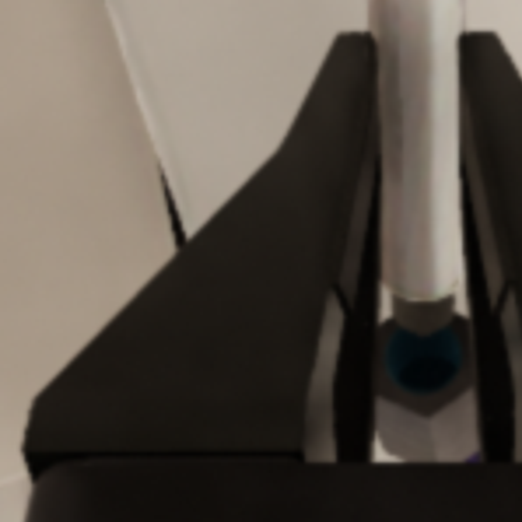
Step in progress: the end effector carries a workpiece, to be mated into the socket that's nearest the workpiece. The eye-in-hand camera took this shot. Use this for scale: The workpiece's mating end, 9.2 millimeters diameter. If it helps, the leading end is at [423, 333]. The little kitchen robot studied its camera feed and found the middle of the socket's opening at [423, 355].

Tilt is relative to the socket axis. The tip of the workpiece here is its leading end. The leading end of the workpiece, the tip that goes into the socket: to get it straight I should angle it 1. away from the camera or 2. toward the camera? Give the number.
1

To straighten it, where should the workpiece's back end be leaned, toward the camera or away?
It should be leaned toward the camera.

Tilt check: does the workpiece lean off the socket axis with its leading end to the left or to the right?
left

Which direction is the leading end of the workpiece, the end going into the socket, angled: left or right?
left

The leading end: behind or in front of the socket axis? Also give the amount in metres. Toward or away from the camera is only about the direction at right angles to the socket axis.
0.003 m behind

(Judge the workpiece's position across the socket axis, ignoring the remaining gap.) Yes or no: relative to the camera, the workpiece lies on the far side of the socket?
Yes
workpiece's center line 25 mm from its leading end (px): [421, 204]
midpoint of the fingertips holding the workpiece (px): [418, 68]
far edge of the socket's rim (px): [417, 322]
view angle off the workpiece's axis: 42°
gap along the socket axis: 0.001 m
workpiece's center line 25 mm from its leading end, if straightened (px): [406, 241]
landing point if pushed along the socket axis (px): [424, 335]
